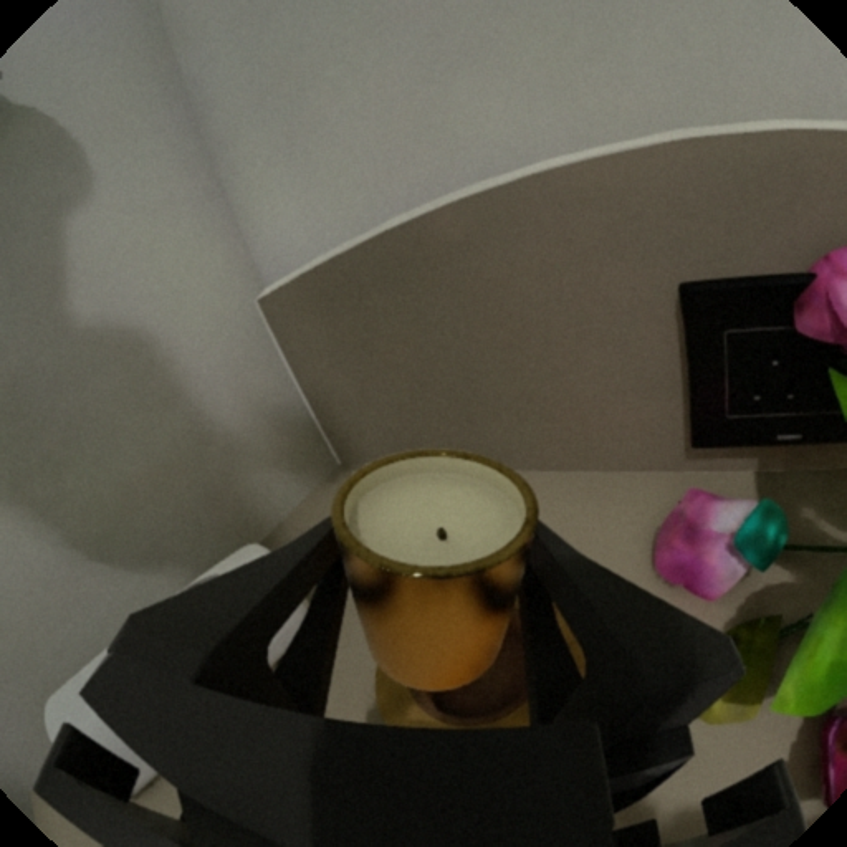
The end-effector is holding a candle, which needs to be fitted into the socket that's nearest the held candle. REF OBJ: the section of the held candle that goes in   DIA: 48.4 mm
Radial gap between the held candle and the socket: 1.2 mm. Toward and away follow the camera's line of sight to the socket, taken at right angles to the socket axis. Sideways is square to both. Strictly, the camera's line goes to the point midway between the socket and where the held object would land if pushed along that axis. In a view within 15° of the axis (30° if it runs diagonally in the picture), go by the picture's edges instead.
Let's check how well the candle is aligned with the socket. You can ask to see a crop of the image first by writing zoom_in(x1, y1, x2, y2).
zoom_in(250, 450, 600, 800)
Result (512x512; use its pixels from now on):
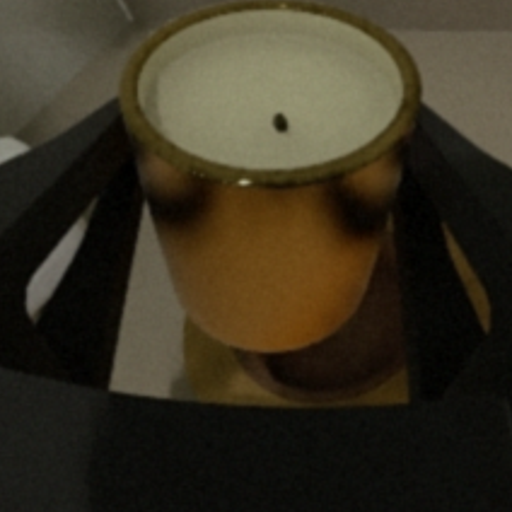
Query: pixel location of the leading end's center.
(269, 271)
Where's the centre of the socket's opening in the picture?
(328, 306)
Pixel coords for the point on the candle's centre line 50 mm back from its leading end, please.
(270, 124)
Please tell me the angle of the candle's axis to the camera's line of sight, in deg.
33°
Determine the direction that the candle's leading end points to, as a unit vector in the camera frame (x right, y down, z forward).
[0.02, 0.90, 0.43]
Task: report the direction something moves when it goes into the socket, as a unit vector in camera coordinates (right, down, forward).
[0.36, 0.84, 0.41]
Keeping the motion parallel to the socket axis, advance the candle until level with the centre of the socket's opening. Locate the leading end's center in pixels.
(300, 312)
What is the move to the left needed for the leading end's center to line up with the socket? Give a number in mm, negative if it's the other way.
-7
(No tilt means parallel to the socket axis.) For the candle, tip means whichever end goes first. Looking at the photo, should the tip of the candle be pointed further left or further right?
It should be pointed further right.
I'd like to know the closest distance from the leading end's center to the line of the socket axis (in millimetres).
8 mm
